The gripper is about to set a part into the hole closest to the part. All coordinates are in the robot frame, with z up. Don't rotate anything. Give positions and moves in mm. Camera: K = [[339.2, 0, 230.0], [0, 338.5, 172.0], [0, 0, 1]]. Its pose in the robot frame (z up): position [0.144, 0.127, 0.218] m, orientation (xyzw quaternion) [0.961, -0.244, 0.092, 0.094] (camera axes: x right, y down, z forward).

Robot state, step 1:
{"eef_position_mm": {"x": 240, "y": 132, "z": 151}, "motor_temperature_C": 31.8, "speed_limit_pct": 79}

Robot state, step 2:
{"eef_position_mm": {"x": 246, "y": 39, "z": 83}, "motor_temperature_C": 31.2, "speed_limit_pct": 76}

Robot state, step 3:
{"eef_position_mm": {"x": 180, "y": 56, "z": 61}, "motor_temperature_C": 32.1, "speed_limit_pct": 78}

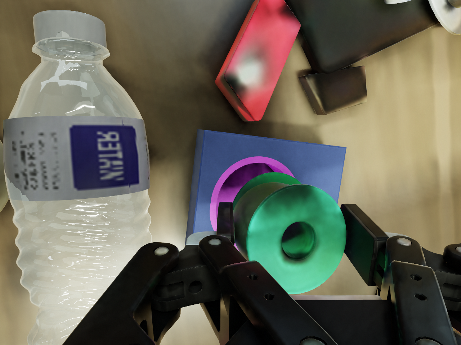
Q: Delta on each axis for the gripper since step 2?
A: {"x": -66, "y": 17, "z": -22}
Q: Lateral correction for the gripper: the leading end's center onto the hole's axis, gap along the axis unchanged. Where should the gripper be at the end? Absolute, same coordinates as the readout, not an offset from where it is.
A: {"x": 178, "y": 60, "z": 61}
